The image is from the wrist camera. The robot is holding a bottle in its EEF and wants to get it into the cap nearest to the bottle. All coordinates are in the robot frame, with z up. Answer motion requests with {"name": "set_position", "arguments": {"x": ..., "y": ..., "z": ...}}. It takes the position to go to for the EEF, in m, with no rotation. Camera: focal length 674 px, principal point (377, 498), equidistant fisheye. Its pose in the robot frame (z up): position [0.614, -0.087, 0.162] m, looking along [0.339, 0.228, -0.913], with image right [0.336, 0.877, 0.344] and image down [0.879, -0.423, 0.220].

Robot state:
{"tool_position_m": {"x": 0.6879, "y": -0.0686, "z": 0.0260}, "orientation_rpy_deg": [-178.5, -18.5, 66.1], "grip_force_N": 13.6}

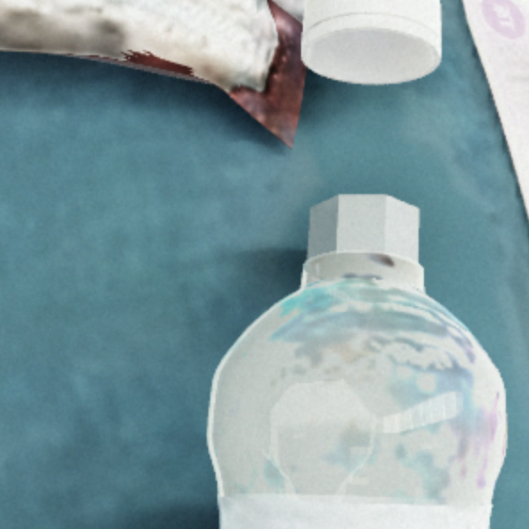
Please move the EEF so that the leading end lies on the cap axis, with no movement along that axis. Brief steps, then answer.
Now at {"x": 0.6879, "y": -0.0686, "z": 0.0260}
Move by {"x": -0.0011, "y": -0.0021, "z": 0.0067}
x: 0.6879 - 0.0011 = 0.6868
y: -0.0686 - 0.0021 = -0.0707
z: 0.0260 + 0.0067 = 0.0327
So: {"name": "set_position", "arguments": {"x": 0.6868, "y": -0.0707, "z": 0.0327}}
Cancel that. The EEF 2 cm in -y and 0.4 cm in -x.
{"name": "set_position", "arguments": {"x": 0.6839, "y": -0.0886, "z": 0.0260}}
